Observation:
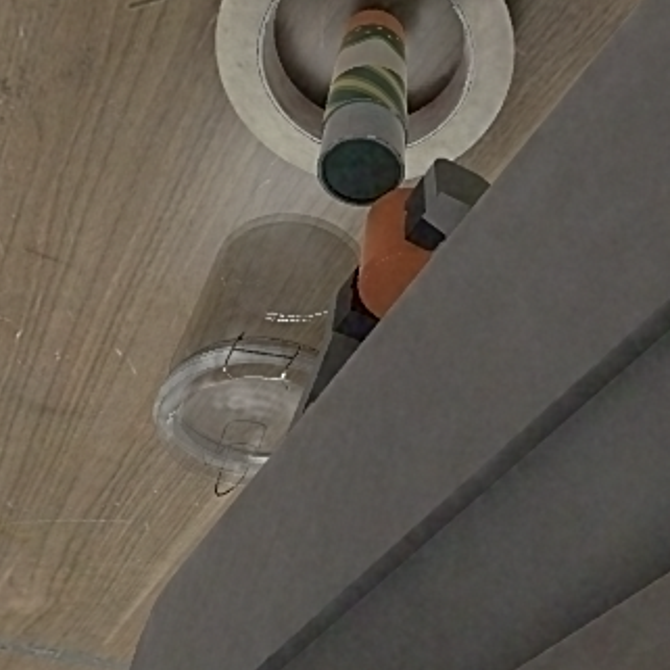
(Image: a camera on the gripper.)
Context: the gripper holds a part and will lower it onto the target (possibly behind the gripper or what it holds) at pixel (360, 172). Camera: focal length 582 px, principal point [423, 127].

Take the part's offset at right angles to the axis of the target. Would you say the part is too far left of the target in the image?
No
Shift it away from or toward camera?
Toward
